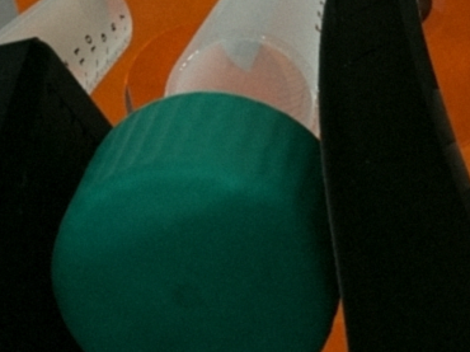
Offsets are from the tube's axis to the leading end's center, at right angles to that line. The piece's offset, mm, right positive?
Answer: 0.9 mm
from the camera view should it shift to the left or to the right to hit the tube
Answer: to the left
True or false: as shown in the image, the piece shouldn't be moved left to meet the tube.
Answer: False
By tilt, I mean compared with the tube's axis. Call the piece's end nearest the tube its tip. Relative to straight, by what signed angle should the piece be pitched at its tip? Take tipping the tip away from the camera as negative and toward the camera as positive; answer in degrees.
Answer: -3°
